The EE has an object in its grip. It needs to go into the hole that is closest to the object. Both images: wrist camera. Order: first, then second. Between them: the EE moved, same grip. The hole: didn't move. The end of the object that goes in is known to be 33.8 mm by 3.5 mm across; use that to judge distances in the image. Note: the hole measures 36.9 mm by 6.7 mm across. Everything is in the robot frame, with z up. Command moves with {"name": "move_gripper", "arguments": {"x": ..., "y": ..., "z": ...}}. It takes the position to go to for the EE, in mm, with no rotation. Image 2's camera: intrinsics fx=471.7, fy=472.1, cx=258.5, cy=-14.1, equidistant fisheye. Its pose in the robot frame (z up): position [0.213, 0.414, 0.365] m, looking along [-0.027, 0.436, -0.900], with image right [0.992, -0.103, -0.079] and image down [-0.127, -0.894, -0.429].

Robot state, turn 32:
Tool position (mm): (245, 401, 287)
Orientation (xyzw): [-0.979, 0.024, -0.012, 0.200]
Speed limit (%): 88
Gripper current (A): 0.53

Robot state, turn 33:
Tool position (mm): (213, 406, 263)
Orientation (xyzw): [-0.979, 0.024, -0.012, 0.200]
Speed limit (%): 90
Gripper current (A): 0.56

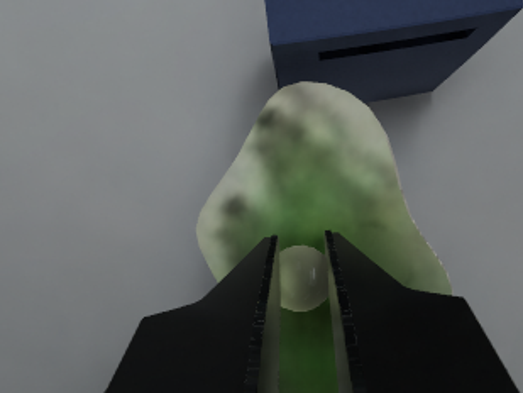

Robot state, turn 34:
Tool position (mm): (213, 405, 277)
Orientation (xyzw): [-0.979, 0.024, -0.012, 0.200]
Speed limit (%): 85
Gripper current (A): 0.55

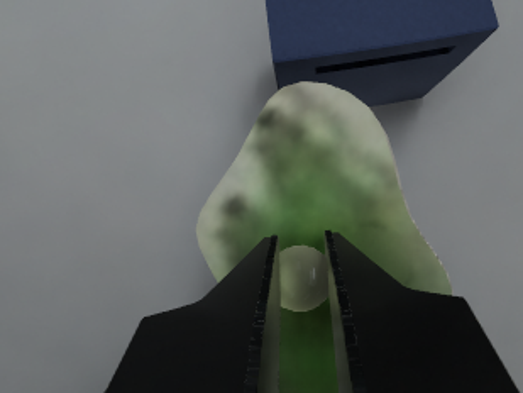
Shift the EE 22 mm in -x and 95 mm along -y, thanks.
{"name": "move_gripper", "arguments": {"x": 191, "y": 310, "z": 277}}
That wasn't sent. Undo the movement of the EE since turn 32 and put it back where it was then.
{"name": "move_gripper", "arguments": {"x": 245, "y": 401, "z": 287}}
